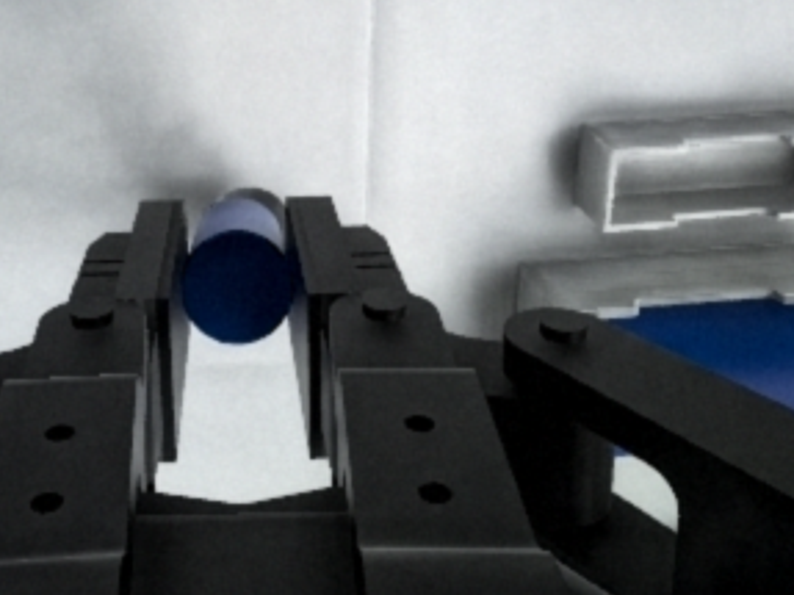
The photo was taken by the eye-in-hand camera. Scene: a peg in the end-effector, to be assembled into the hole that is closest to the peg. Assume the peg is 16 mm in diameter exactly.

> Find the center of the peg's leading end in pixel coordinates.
(238, 240)
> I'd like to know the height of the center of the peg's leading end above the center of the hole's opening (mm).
8.1 mm
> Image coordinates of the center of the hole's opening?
(247, 227)
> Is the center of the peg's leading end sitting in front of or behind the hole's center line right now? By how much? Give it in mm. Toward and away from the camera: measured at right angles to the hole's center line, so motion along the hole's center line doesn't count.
in front, 2.1 mm
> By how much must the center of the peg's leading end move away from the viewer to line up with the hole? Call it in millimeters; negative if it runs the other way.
2.1
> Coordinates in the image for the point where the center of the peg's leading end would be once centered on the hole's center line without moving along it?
(252, 247)
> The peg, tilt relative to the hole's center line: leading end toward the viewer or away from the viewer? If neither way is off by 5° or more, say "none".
away
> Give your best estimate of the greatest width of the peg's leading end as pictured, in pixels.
86 px
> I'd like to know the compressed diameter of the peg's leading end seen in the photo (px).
85 px
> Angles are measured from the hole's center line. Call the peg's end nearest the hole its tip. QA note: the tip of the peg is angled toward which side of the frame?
Right
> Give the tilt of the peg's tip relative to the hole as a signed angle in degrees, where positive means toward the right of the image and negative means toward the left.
+2°
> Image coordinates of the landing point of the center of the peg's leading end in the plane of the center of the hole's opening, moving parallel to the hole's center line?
(234, 220)
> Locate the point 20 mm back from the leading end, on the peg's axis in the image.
(238, 256)
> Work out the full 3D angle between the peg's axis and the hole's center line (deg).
22°
